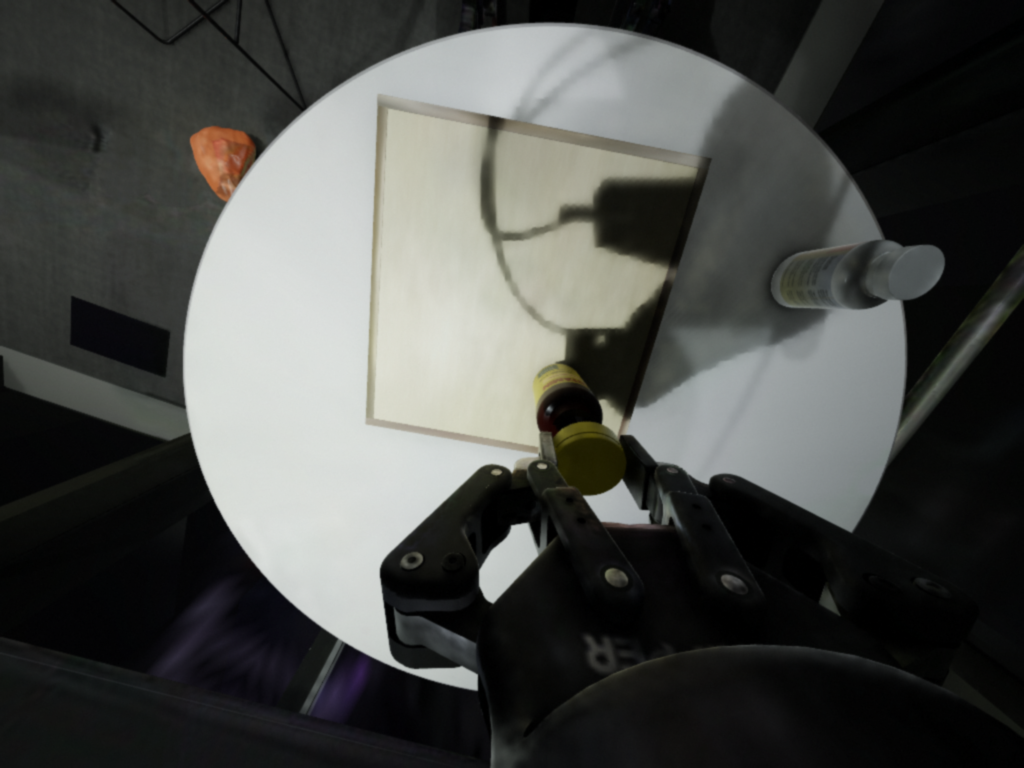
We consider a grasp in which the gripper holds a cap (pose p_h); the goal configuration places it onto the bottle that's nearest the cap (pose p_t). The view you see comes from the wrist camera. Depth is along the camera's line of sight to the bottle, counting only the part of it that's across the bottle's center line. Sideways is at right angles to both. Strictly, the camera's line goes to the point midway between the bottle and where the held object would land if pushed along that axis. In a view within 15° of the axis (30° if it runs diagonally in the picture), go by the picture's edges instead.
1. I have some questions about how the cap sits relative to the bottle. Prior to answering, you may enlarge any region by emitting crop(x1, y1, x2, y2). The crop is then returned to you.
crop(490, 360, 630, 500)
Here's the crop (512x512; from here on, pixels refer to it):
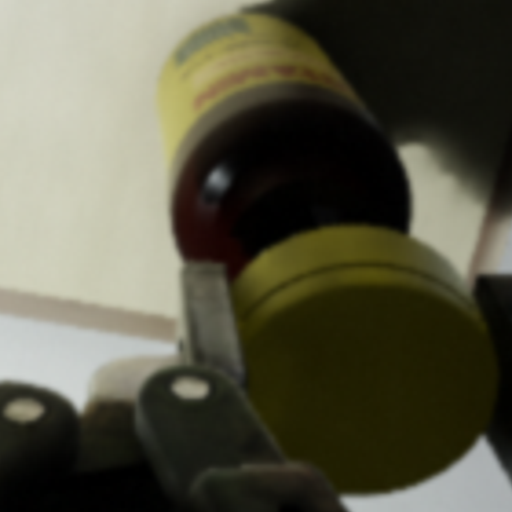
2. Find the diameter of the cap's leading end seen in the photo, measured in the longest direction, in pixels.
263 px
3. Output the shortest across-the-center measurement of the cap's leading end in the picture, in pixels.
209 px
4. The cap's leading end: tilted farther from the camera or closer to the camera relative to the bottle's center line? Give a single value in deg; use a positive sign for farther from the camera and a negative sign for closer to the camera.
-7
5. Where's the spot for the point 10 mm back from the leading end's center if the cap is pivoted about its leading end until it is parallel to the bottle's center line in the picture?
(358, 368)
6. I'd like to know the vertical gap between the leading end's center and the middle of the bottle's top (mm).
40.4 mm
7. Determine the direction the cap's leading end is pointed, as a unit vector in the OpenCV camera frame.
[0.05, -0.41, 0.91]
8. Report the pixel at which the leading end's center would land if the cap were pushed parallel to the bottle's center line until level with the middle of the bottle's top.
(300, 229)
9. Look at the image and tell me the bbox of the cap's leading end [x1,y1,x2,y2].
[214, 223, 476, 435]
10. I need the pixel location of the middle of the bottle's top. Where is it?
(308, 257)
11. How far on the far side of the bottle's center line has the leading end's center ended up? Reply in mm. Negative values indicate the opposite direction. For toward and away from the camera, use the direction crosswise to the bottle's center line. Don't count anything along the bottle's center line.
-6.0
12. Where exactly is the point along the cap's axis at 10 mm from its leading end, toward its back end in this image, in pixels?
(355, 377)
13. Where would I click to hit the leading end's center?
(344, 334)
